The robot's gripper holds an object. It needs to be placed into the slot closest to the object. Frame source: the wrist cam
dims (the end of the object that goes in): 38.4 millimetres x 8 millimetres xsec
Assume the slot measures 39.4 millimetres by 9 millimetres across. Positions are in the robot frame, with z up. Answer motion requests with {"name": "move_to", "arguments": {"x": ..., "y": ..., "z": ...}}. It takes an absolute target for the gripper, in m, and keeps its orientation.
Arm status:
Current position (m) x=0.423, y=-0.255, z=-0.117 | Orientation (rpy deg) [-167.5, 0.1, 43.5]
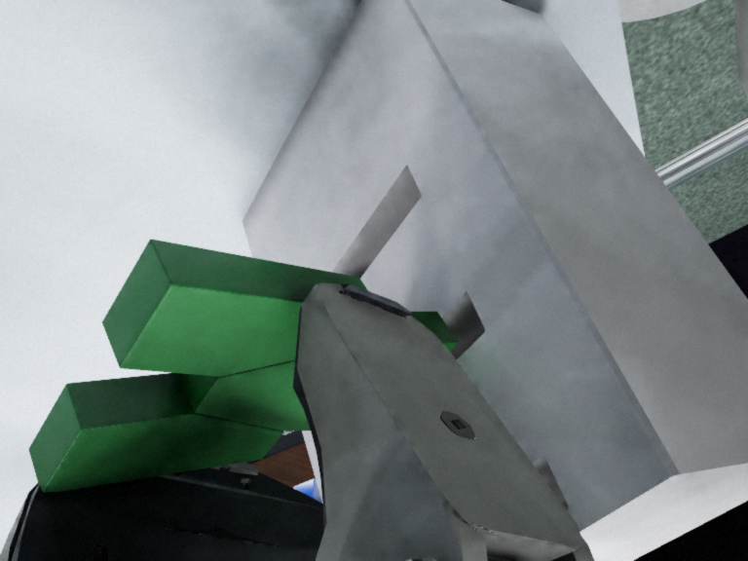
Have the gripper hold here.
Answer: {"name": "move_to", "arguments": {"x": 0.423, "y": -0.255, "z": -0.117}}
